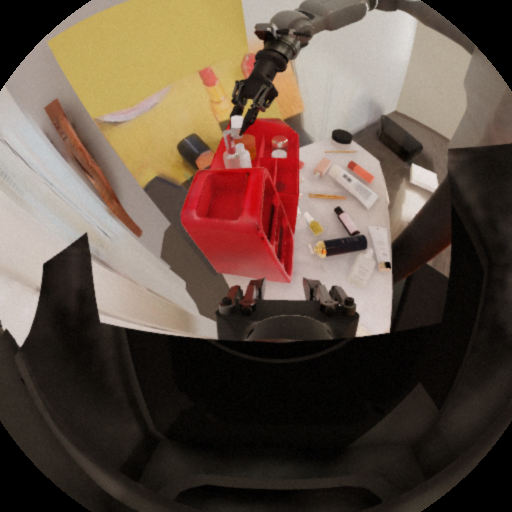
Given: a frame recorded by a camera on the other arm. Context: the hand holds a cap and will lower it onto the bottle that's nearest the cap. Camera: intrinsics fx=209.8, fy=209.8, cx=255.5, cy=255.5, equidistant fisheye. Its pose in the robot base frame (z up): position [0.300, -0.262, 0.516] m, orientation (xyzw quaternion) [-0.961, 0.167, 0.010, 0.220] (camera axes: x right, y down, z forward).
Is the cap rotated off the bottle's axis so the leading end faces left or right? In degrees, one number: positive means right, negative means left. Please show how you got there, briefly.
Leading end at (236, 136)
30 mm back along its center line: (237, 123)
If it were straight, that would be at (234, 124)
The difference has a component of 3.0 px right
At about 0.51 px/mm, that's 3.0 / 0.51 = 5.9 mm
Its top leans asin(5.9 / 30) = 11° that way, so its leading end points left
Answer: -11
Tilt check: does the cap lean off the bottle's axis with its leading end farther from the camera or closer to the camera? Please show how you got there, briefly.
If it were straight, the cap would be seen about 58° from end-on
It's seen about 69° from end-on
Its top leans 69 - 58 = 11° farther from the camera, so its leading end points closer to the camera
Answer: closer
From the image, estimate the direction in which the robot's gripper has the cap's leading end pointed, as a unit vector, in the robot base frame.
[-0.22, -0.15, -0.96]
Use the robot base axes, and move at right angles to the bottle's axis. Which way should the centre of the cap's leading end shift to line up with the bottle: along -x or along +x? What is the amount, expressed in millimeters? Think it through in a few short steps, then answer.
Move right ≈ 2.0 mm, along [0.99, -0.16, 0.00]
Move farther from the camera ≈ 1.2 mm, along [0.16, 0.99, 0.00]
x: 2.0 × 0.99 + 1.2 × 0.16 = 2.2 mm
Answer: 2.2 mm +x
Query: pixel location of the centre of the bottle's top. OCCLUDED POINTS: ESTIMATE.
(239, 145)
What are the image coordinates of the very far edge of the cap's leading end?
(236, 135)
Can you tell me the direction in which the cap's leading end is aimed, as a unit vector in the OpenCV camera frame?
[-0.07, 0.60, 0.80]
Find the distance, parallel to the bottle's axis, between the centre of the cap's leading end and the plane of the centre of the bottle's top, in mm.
Hard to tell at this size: roughly 17 to 64 mm. A closer look would help.
